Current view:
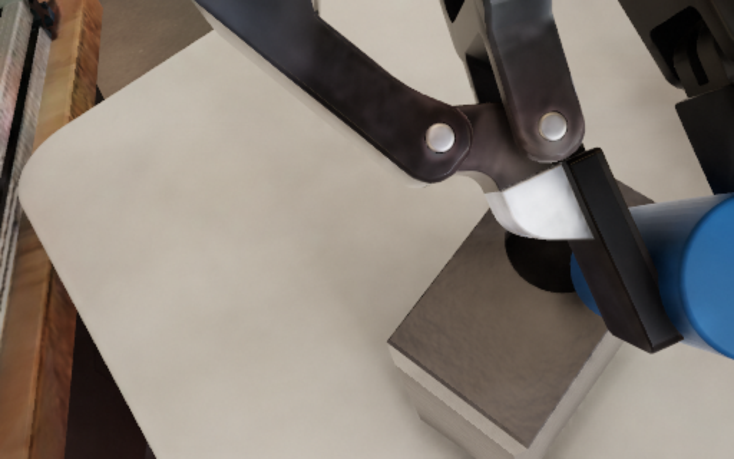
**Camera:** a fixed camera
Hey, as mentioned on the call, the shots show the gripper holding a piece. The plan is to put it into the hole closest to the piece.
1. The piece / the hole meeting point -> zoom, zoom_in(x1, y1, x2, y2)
zoom_in(354, 10, 734, 390)
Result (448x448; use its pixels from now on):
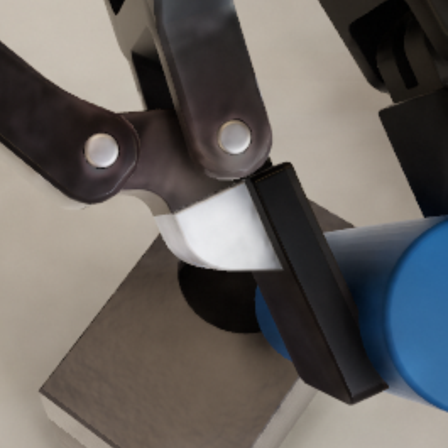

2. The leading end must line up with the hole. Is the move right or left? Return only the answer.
left

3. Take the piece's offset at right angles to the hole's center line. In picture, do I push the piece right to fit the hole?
No

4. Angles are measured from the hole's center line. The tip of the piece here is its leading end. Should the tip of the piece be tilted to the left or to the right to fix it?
The tip should be tilted to the right.

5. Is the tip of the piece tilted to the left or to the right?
The tip is tilted to the left.

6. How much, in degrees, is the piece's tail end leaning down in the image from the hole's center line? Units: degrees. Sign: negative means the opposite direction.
20

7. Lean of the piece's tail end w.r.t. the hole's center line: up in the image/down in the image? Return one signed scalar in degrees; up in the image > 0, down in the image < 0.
-20

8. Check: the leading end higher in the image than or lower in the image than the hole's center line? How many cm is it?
lower, 1.10 cm

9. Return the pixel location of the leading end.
[320, 300]

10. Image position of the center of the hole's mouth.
[242, 271]

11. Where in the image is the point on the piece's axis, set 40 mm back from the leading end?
[414, 309]

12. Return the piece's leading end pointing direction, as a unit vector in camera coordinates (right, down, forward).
[0.01, 0.02, 1.00]

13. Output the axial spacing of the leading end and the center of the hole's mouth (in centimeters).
0.96 cm

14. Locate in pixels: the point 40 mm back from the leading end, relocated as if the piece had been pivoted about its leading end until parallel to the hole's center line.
[381, 226]

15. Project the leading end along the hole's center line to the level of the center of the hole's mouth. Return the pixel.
[309, 314]

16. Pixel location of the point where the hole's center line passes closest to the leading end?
[249, 256]
